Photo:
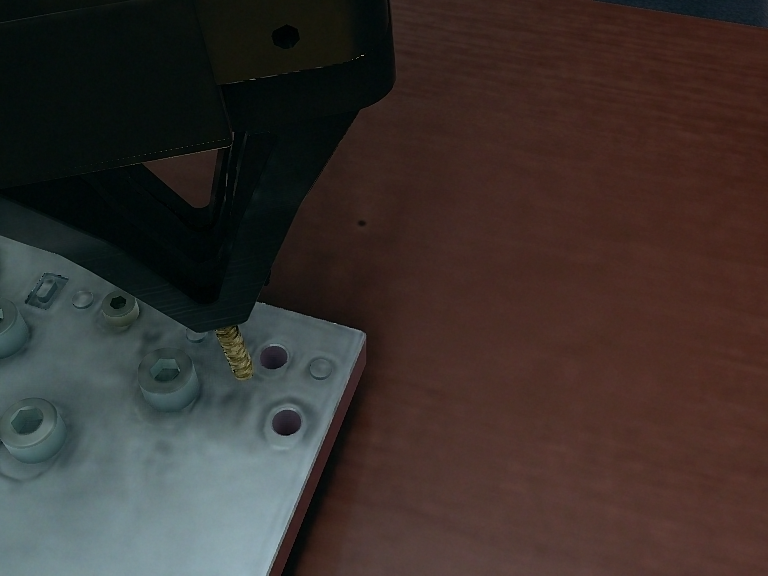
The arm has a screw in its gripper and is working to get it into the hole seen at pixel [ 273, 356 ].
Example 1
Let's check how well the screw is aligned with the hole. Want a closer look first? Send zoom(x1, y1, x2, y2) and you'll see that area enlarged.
zoom(140, 310, 290, 460)
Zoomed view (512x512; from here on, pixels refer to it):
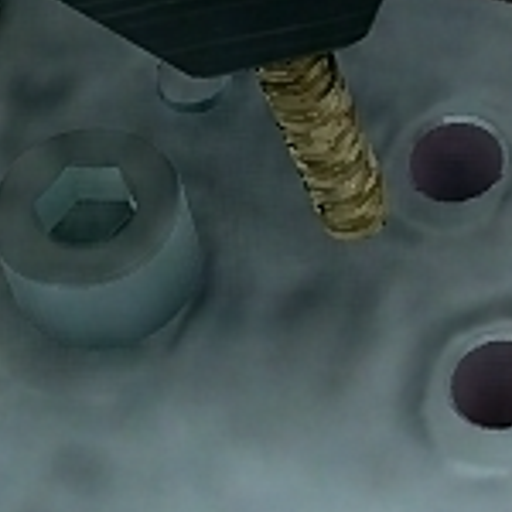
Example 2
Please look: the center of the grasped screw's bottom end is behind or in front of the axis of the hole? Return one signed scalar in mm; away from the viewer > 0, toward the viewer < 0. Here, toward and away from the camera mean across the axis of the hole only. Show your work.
Lower end at [359, 219], hole at [456, 158]
Gap along the axis ≈ 3.6 mm
Pushed straight in, it lands at [365, 247]
Its miss has a component of 69.3 px toward the viewer
Scale that way ≈ 12.32 px/mm
Offset = 69.3 / 12.32 = 5.6 mm
Final answer: -5.6
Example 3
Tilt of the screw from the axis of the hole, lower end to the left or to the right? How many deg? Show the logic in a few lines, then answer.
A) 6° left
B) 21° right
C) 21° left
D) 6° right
Lower end at [359, 219]
10 mm back along its center line: [325, 136]
If it were straight, that would be at [342, 137]
The difference has a component of 16.3 px to the left
At about 15.8 px/mm, that's 16.3 / 15.8 = 1.0 mm
Its top leans asin(1.0 / 10) = 6° that way, so its lower end points to the right
Final answer: D
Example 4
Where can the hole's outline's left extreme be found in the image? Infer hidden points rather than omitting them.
[408, 168]
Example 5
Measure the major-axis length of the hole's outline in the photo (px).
95 px
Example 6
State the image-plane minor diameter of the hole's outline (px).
78 px
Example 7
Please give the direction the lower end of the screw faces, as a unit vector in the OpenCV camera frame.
[0.10, 0.61, 0.79]
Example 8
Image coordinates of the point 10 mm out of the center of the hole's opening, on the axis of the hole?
[443, 77]
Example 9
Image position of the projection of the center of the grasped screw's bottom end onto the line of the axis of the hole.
[451, 130]
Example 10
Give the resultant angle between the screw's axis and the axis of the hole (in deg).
6°
